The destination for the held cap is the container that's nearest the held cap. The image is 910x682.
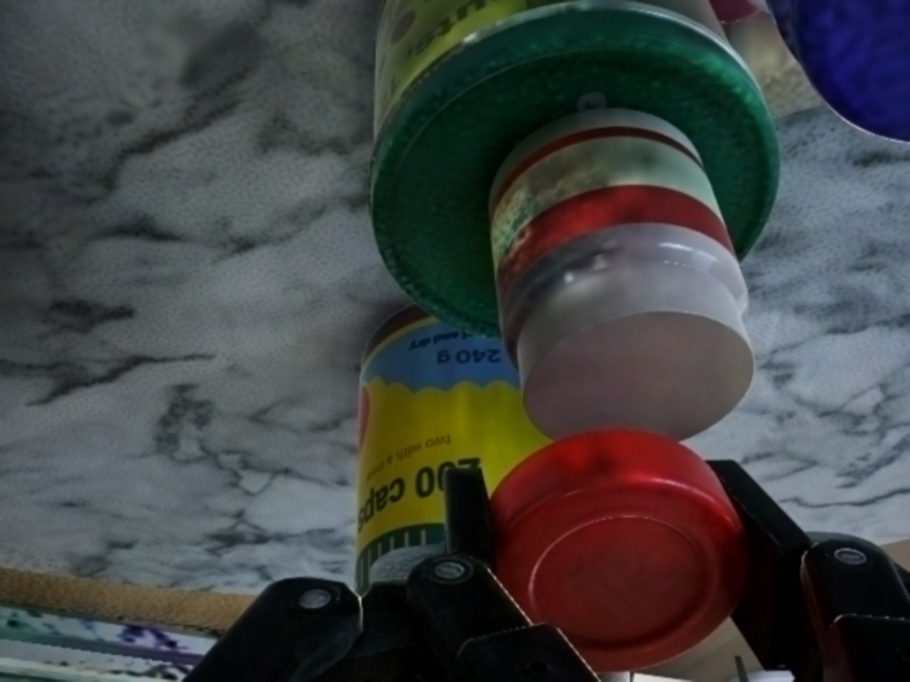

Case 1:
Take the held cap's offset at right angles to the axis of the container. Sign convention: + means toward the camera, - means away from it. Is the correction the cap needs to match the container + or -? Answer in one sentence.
The correction is +.
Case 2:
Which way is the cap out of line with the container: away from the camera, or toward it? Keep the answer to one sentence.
It is out of line away from the camera.
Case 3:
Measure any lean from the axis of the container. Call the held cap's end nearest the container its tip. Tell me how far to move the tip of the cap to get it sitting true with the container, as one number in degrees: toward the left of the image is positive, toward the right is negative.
-4°
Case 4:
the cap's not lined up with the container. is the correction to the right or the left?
to the right
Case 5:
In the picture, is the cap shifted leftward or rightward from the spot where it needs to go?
It's shifted leftward.
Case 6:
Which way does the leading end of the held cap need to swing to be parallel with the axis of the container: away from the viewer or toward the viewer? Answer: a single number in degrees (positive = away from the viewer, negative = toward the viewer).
-20
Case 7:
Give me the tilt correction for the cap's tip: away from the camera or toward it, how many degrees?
Toward the camera, 20°
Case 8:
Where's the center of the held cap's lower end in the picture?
x=603, y=530
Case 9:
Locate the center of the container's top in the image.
x=638, y=390
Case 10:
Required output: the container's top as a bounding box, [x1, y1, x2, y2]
[522, 311, 755, 453]
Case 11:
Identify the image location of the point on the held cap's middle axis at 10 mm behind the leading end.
x=614, y=570
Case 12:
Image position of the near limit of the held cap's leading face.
x=577, y=433
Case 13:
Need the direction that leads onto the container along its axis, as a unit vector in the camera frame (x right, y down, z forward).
[-0.05, -0.76, 0.65]
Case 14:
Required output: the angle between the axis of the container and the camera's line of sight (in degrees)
54
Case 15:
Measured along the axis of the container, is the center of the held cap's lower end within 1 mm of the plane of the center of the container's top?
no
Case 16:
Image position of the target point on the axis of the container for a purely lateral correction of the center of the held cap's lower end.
x=656, y=467
